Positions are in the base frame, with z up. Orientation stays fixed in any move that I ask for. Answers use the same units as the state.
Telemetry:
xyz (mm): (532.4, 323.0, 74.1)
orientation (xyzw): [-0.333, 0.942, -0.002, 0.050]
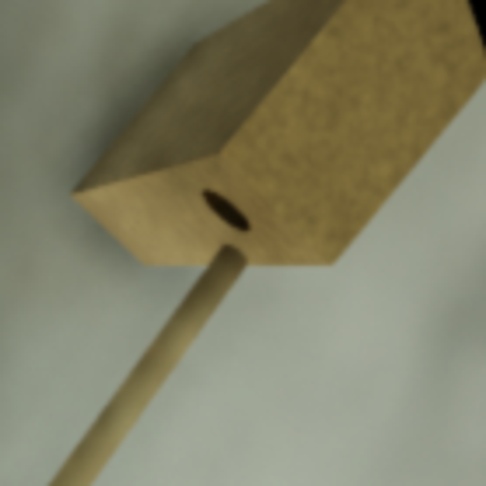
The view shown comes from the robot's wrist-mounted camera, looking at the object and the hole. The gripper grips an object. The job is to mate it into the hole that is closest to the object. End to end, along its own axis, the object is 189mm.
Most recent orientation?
[-0.333, 0.942, -0.002, 0.050]
